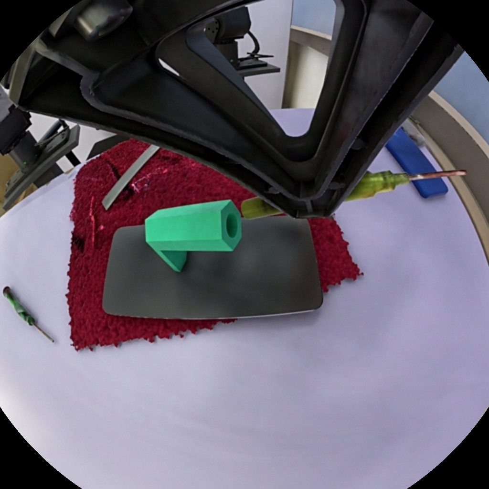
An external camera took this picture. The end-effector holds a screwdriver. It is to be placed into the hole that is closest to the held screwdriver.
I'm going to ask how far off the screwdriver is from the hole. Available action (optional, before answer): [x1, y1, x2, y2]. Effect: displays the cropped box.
[200, 170, 300, 270]
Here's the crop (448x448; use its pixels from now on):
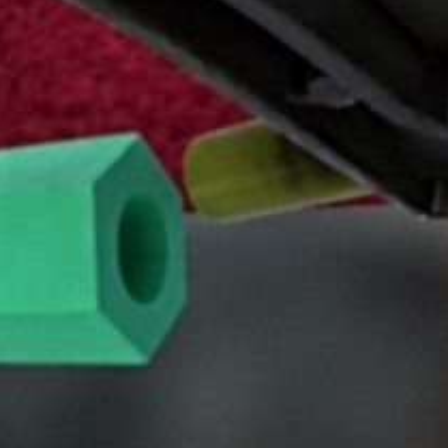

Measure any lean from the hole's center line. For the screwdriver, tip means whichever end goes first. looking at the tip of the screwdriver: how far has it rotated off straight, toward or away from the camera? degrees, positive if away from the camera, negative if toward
+12°

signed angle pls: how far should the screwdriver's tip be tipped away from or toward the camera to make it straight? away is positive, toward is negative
-12°

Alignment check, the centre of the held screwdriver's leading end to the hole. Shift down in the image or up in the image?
Down

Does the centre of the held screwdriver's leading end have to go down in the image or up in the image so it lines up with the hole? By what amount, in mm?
Down, 5.6 mm

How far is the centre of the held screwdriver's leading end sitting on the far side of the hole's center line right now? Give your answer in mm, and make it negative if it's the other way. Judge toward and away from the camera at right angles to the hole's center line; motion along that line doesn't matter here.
1.3

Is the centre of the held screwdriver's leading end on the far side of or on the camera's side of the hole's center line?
Far side

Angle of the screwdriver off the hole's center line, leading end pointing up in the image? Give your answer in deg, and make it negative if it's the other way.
-7

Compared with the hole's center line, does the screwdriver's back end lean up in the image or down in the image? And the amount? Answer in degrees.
Up, 7°

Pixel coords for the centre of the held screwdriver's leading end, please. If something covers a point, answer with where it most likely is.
[208, 180]

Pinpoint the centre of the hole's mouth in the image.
[143, 247]

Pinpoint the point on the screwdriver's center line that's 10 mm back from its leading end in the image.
[306, 156]

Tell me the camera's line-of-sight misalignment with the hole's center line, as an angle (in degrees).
63°

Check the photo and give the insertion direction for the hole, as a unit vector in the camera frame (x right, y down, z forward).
[-0.92, 0.01, 0.39]

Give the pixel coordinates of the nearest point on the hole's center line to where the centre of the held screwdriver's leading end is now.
[206, 244]

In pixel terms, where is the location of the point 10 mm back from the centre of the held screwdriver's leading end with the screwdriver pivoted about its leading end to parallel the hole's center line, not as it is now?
[317, 172]

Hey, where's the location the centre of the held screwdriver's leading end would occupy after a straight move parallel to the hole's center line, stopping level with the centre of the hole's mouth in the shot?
[145, 185]
